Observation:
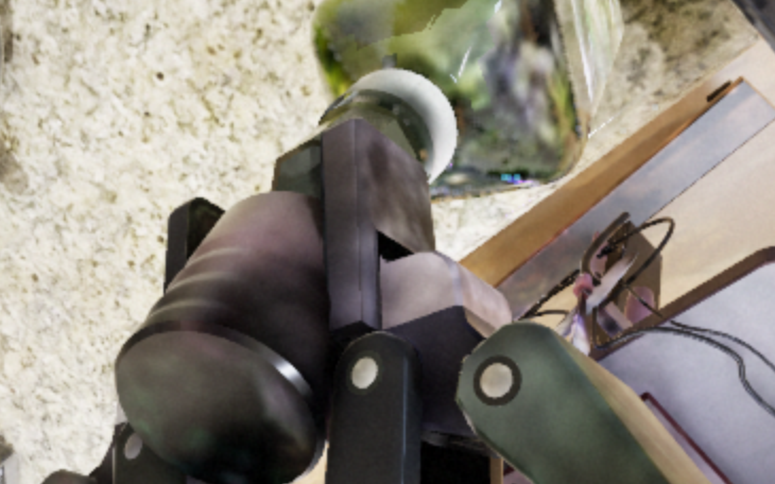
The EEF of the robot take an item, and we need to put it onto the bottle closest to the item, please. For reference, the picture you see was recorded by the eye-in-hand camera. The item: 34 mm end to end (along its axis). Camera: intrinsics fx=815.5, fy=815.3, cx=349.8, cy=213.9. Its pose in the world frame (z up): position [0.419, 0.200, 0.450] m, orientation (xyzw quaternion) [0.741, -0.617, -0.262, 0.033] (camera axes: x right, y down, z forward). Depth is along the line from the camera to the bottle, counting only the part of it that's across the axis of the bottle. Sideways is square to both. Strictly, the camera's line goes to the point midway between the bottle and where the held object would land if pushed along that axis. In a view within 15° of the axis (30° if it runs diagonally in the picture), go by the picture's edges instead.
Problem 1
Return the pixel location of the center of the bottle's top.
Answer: [323, 197]
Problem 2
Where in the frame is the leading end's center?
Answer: [296, 270]
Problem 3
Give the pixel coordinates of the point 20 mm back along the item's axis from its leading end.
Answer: [253, 347]
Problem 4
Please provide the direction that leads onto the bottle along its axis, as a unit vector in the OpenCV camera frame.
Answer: [0.35, -0.37, 0.86]
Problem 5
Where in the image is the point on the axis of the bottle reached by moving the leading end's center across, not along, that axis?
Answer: [249, 266]
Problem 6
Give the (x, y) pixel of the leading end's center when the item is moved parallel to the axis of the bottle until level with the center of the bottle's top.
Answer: [363, 199]
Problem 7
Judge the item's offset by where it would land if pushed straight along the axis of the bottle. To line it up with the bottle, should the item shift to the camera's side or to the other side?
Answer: the other side
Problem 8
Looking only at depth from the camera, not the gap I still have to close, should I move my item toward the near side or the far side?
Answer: Toward the far side.
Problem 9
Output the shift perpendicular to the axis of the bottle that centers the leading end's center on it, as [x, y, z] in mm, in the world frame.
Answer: [-1.8, 8.7, 0.0]
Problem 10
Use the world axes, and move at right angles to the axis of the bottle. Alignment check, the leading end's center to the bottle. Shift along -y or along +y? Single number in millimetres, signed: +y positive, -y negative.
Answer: 8.7
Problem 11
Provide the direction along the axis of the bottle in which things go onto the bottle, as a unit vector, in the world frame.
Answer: [0.00, 0.00, -1.00]
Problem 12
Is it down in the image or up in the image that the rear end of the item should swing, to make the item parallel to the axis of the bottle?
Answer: up
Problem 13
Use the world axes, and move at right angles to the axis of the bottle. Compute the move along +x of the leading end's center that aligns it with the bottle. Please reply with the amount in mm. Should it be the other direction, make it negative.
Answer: -1.8
